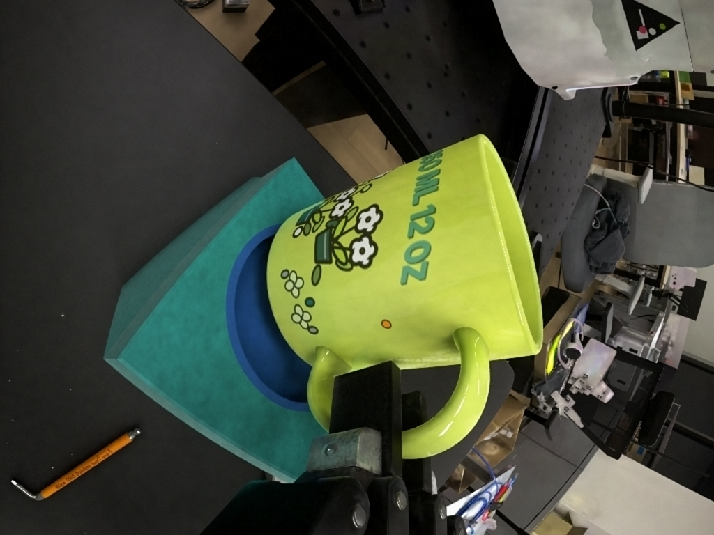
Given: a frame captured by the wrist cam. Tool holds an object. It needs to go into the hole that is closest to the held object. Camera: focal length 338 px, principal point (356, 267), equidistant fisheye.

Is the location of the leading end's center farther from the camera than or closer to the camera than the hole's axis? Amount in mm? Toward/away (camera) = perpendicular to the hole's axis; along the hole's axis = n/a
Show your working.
Leading end at (329, 289), hole at (309, 315)
Gap along the axis ≈ 6.7 mm
Pushed straight in, it lands at (319, 292)
Its miss has a component of 15.1 px farther from the camera
Scale that way ≈ 1.36 px/mm
Offset = 15.1 / 1.36 = 11.1 mm
So: 11.1 mm farther
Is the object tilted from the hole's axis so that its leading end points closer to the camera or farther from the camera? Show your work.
If it were straight, the object would be seen about 49° from end-on
It's seen about 51° from end-on
Its back end leans 51 - 49 = 2° farther from the camera, so its leading end points closer to the camera
So: closer
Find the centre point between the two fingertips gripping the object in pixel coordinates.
(383, 386)
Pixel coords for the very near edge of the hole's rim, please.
(237, 332)
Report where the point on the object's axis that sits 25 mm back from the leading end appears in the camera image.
(369, 279)
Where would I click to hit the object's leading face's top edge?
(312, 211)
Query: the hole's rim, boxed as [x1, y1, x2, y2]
[234, 231, 362, 403]
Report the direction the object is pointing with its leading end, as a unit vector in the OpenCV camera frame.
[-0.80, 0.23, 0.55]
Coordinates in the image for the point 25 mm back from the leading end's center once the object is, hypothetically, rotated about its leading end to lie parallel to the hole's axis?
(368, 279)
